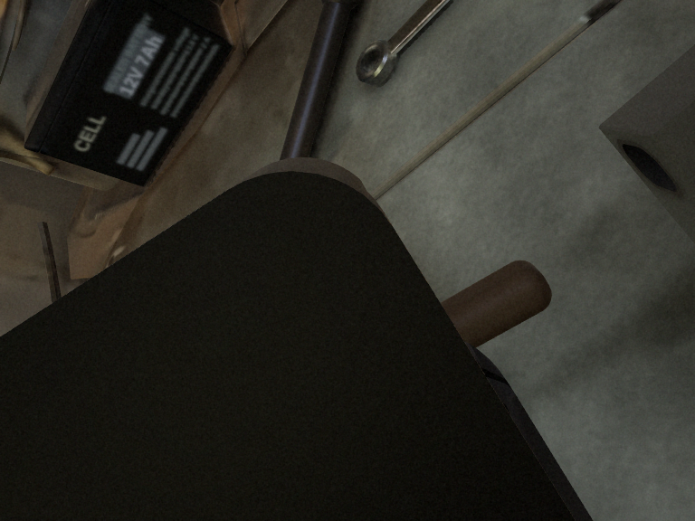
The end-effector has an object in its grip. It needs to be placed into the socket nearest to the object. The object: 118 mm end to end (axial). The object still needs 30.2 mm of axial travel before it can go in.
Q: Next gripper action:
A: Tilt the object's rear end 10 deg down in the image and 5 deg away from the camera, pivoting on its leading end. Shift the object 4 mm up in the image and 2 mm away from the camera. Then slide it straight in.
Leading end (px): (542, 276)
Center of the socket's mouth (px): (648, 167)
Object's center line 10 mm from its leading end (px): (500, 300)
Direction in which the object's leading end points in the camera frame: [0.84, -0.51, -0.17]
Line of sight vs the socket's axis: 78 deg
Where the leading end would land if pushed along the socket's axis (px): (663, 179)
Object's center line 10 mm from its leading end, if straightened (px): (505, 306)
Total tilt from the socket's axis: 11 deg
